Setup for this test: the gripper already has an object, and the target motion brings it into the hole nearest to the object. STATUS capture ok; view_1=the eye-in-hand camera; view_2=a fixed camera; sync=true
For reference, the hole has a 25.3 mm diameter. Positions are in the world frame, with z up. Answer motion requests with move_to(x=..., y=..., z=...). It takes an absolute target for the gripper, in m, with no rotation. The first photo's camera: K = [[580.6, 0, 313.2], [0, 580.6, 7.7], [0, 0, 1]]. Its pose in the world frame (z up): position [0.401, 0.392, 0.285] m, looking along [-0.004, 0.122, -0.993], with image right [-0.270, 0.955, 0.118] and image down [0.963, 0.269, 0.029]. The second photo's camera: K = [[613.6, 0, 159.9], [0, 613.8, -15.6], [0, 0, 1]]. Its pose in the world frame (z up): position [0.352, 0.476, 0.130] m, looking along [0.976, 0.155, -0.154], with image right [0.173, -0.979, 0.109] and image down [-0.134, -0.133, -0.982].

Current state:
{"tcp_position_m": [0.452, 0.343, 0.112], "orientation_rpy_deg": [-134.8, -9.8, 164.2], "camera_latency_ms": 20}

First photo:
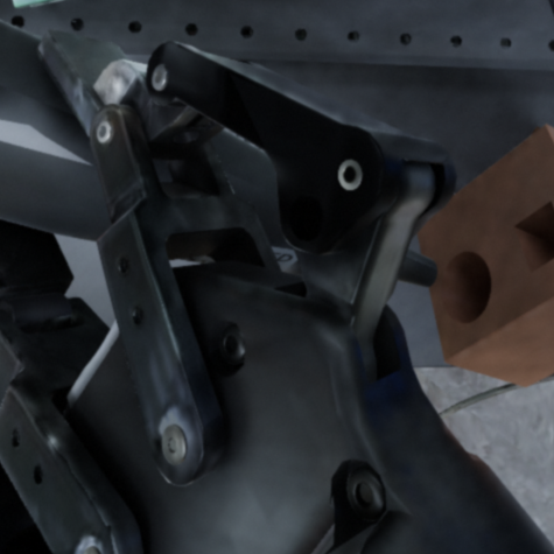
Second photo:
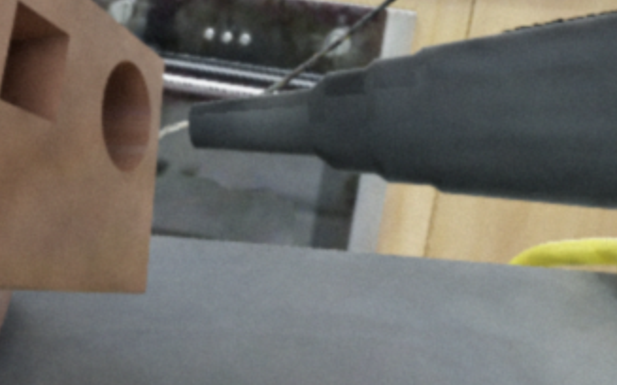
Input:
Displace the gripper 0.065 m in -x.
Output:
move_to(x=0.387, y=0.343, z=0.112)
